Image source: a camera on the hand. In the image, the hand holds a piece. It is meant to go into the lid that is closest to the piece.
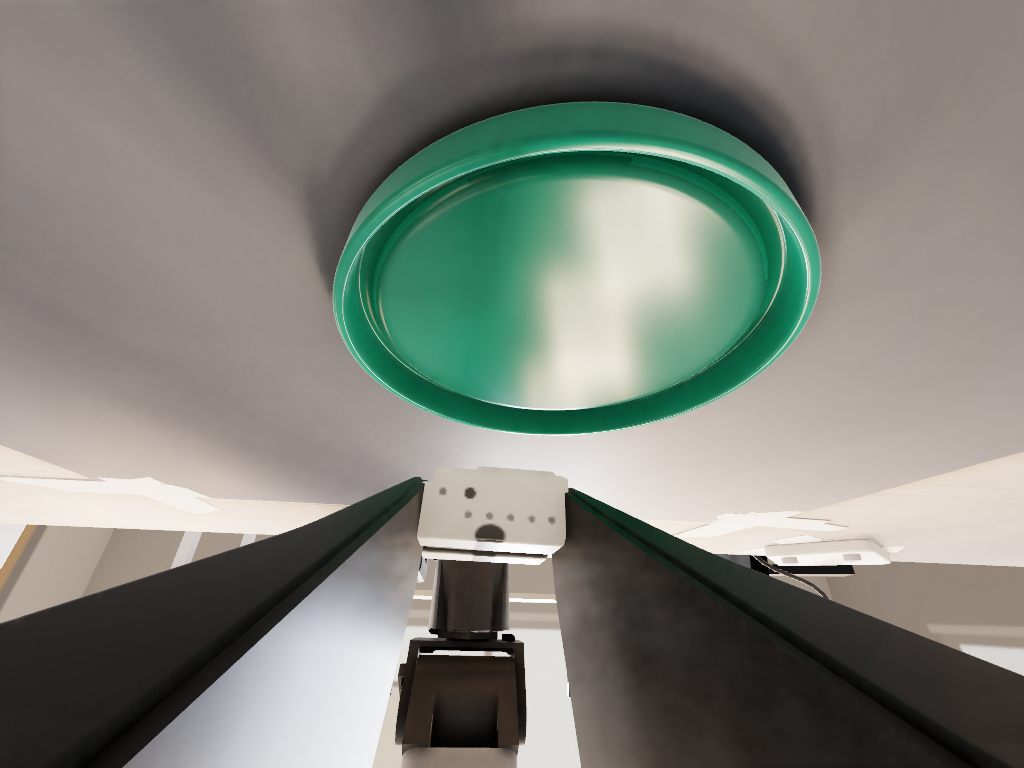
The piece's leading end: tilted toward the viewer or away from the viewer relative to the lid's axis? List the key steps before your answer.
Leading end at (497, 484)
10 mm back along its center line: (494, 537)
If it were straight, that would be at (495, 537)
The difference has a component of 0.4 px toward the viewer
At about 0.96 px/mm, that's 0.4 / 0.96 = 0.4 mm
Its tail end leans asin(0.4 / 10) = 2° that way, so its leading end points away from the viewer
So: Away
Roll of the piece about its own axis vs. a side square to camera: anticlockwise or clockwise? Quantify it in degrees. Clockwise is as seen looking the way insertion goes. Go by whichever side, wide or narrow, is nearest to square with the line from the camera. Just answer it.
4° clockwise
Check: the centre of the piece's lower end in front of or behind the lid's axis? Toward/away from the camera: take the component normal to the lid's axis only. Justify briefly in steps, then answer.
Leading end at (497, 484), lid at (561, 354)
Gap along the axis ≈ 25.8 mm
Pushed straight in, it lands at (502, 372)
Its miss has a component of 17.3 px away from the viewer
Scale that way ≈ 2.41 px/mm
Offset = 17.3 / 2.41 = 7.2 mm
So: Behind
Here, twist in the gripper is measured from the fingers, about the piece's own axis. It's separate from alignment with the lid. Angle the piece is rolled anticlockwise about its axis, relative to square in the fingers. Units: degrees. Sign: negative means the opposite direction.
0
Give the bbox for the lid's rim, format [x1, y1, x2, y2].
[343, 154, 804, 433]
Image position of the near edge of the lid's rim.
(586, 152)
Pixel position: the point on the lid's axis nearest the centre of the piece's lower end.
(567, 474)
